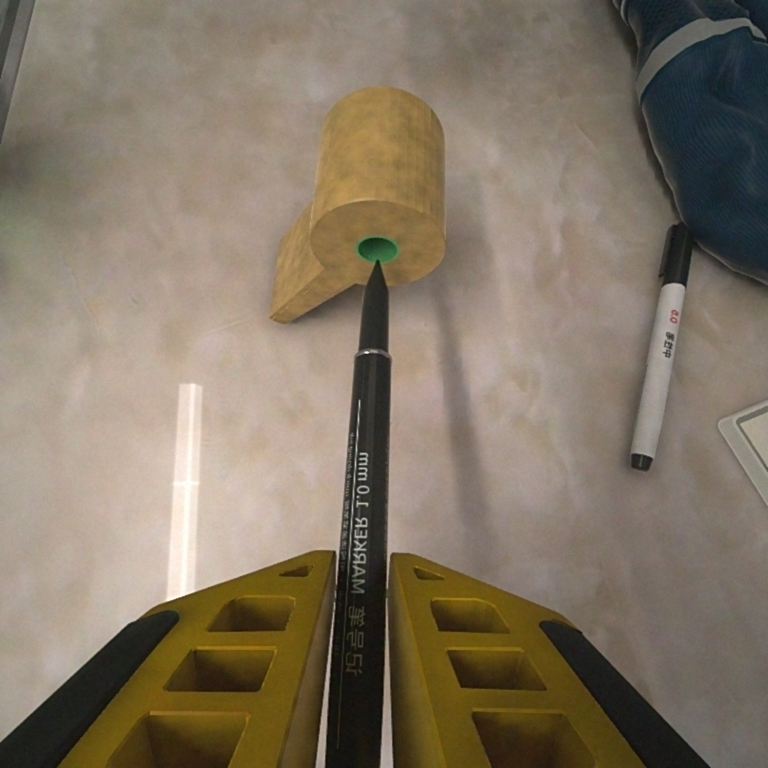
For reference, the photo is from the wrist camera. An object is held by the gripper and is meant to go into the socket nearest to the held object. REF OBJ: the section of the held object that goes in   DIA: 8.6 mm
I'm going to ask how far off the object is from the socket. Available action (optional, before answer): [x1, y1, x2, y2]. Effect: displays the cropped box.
[310, 220, 440, 350]
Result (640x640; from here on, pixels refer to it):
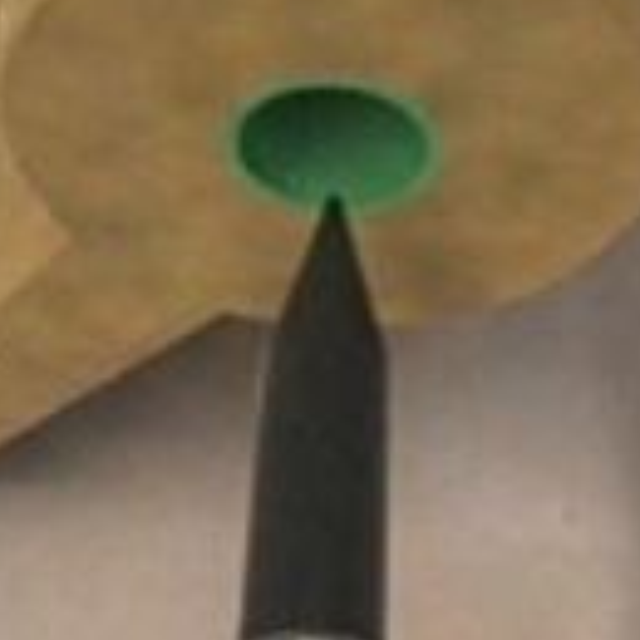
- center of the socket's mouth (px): x=331, y=148
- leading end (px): x=334, y=192
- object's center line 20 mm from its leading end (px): x=323, y=418
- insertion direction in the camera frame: [0.04, -0.95, 0.31]
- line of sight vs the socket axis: 53 deg
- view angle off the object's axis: 42 deg
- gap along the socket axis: 4.6 mm
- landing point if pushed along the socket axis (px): x=337, y=135
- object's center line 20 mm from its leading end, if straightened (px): x=321, y=457
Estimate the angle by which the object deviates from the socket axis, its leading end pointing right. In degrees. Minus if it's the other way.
0
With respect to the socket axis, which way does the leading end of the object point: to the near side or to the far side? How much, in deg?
far side, 12 deg
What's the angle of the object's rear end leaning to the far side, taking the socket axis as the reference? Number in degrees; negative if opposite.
-12
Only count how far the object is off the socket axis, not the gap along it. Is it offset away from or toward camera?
Toward
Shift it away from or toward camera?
Away
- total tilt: 12 deg
